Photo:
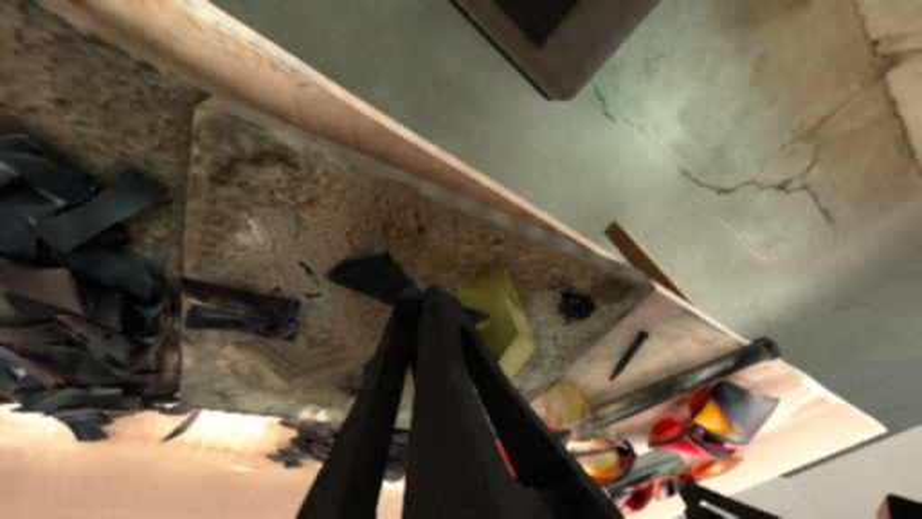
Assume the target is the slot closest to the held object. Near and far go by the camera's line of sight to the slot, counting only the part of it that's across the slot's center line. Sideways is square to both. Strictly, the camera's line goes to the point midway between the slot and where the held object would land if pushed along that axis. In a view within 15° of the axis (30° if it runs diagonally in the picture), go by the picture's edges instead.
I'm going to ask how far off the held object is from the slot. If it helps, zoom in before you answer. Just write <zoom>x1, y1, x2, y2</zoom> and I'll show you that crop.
<zoom>380, 220, 610, 450</zoom>
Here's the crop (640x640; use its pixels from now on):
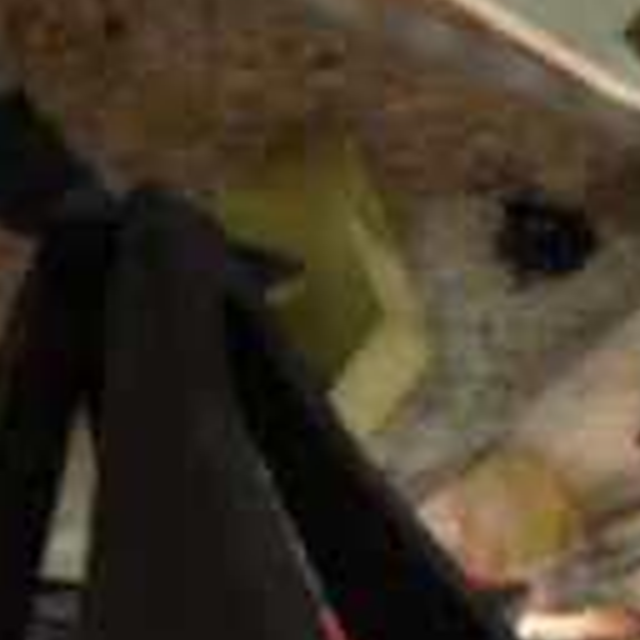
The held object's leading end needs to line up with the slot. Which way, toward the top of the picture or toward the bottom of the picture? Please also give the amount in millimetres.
down, 0.1 mm
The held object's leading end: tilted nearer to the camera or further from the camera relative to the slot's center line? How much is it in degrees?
nearer, 17°
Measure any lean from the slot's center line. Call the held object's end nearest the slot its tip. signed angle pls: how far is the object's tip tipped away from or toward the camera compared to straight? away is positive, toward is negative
-17°
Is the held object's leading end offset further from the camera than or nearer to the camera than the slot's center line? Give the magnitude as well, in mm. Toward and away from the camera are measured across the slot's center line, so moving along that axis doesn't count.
further, 0.4 mm
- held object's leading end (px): (253, 295)
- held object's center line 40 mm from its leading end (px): (61, 192)
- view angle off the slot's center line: 20°
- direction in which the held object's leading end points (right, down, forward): [0.56, 0.43, 0.71]
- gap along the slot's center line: 3.4 mm
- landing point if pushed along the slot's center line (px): (260, 299)
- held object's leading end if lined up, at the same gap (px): (255, 297)
